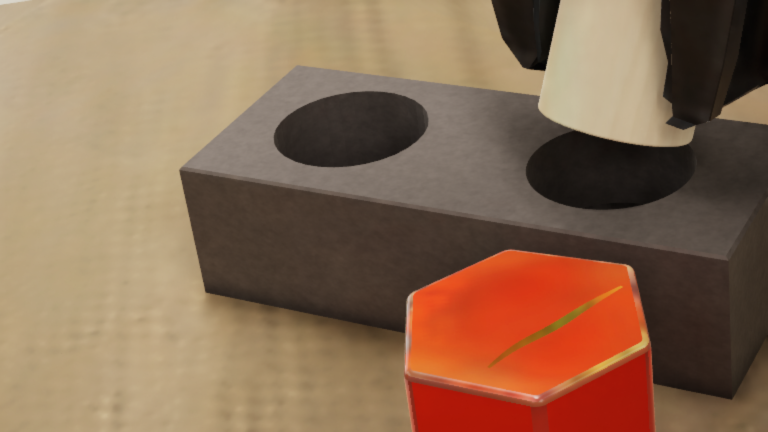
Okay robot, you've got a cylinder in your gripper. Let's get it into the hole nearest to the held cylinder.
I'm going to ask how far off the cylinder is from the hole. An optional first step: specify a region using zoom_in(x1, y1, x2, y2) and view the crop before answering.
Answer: zoom_in(388, 0, 768, 380)
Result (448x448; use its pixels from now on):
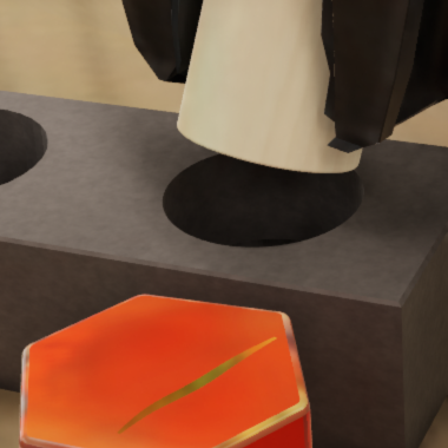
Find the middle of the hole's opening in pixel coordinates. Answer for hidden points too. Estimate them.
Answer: x=262, y=194
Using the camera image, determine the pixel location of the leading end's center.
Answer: x=266, y=146
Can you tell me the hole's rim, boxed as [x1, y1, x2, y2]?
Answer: [162, 146, 363, 247]
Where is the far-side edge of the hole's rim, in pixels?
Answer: x=259, y=146
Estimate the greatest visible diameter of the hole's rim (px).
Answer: 201
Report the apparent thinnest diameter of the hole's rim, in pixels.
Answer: 100
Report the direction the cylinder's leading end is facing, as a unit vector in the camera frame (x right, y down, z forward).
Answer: [-0.18, 0.94, 0.29]
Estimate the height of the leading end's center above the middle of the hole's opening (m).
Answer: 0.0082
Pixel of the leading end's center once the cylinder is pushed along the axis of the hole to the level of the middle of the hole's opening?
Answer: x=269, y=190
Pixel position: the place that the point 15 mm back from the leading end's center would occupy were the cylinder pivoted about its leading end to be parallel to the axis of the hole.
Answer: x=261, y=61
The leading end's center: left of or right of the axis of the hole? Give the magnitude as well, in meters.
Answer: 0.0012 m right
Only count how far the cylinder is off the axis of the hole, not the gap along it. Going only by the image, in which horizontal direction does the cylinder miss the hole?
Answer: Rightward
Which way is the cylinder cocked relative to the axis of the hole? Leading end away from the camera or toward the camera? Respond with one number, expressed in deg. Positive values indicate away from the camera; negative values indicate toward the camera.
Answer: -16.0
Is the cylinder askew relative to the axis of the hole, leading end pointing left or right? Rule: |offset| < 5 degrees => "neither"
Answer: left
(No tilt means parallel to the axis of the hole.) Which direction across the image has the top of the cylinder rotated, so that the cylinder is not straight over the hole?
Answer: Right
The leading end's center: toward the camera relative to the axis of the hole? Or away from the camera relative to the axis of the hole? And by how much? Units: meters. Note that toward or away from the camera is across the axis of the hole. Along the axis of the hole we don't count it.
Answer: 0.0012 m away
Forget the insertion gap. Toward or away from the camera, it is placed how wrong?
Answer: Too far away from the camera
